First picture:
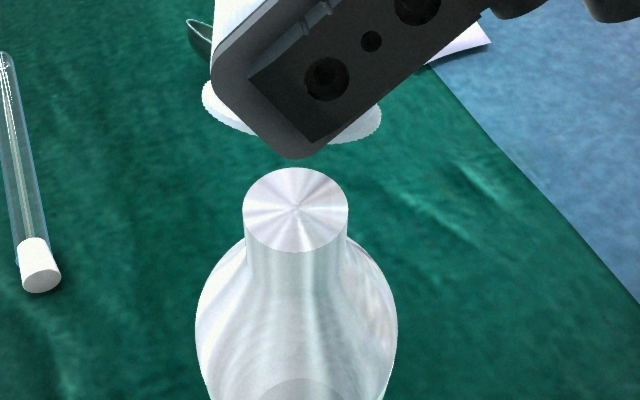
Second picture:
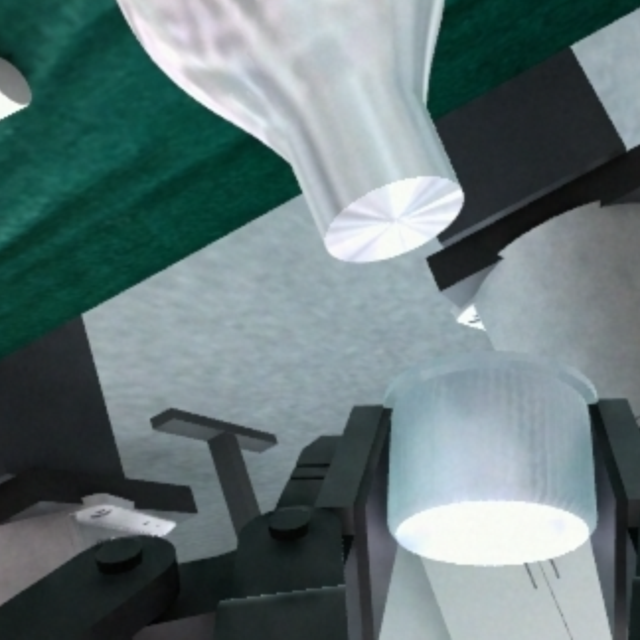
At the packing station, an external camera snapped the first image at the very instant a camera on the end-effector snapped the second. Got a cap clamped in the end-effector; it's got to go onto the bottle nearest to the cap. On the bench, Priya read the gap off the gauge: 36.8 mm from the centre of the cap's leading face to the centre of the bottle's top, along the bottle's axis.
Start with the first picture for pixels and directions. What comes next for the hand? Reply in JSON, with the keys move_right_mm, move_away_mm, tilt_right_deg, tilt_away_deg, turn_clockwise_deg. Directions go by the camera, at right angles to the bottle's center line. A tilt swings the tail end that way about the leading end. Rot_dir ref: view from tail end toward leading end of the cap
{"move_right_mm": -0.1, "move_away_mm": 2.6, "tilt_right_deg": -9, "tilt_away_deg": -23, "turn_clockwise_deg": 0}
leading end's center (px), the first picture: x=292, y=106
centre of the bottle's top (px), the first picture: x=295, y=207
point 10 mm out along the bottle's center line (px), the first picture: x=294, y=181
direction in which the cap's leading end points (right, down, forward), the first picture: [-0.15, 0.86, 0.49]
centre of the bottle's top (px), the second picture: x=395, y=222
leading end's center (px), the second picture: x=490, y=402
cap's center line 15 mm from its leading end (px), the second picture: x=491, y=491
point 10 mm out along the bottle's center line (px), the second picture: x=416, y=270
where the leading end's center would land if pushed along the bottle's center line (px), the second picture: x=409, y=217
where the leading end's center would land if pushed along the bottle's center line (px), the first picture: x=296, y=216
